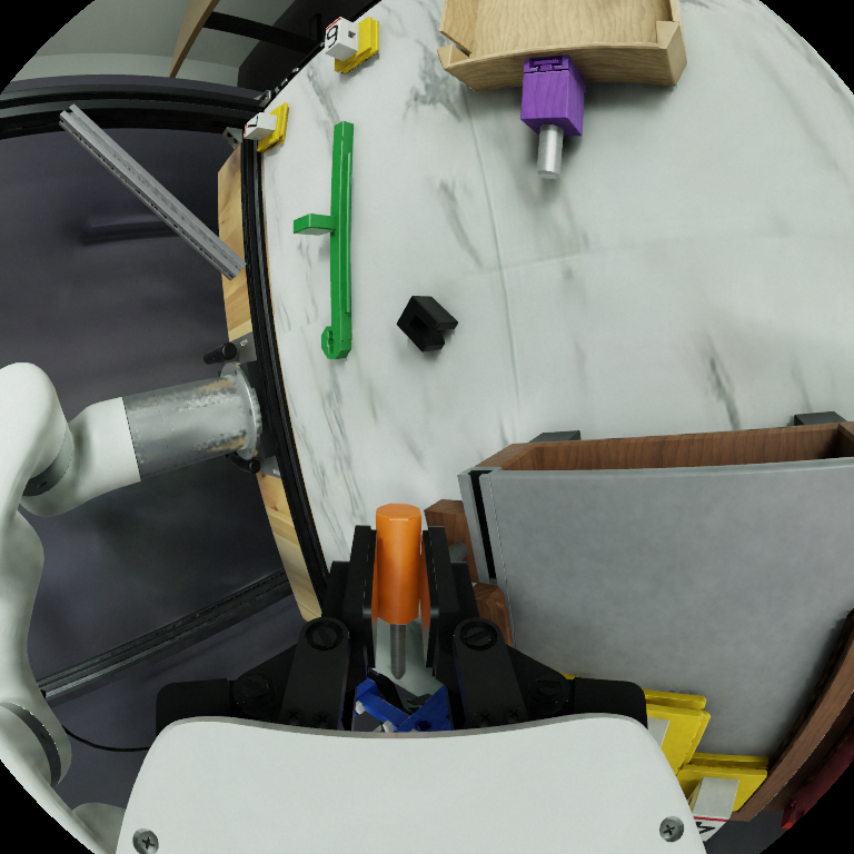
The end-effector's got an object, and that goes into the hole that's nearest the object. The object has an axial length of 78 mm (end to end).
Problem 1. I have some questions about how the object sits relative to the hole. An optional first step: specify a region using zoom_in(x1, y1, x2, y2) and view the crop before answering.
zoom_in(340, 620, 480, 760)
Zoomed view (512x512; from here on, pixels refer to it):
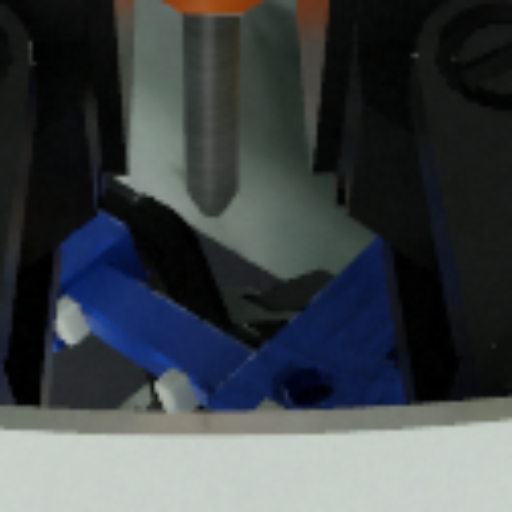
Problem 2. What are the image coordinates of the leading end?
(212, 210)
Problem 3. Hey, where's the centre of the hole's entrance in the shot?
(306, 381)
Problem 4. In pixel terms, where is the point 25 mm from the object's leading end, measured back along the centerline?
(211, 51)
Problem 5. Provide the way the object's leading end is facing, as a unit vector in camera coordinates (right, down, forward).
[-0.03, 0.99, 0.13]
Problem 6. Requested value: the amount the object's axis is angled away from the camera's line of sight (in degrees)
44°
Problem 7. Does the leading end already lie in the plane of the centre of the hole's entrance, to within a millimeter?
no
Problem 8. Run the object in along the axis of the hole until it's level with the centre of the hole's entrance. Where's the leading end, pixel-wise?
(278, 377)
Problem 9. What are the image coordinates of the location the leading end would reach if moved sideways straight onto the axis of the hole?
(242, 214)
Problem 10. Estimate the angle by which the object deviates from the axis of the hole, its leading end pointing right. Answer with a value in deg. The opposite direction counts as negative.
-13
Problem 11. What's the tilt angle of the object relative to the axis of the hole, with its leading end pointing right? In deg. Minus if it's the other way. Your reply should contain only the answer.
-13
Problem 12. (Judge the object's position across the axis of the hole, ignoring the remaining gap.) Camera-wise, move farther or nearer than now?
Nearer
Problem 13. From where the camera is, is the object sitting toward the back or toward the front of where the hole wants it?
back
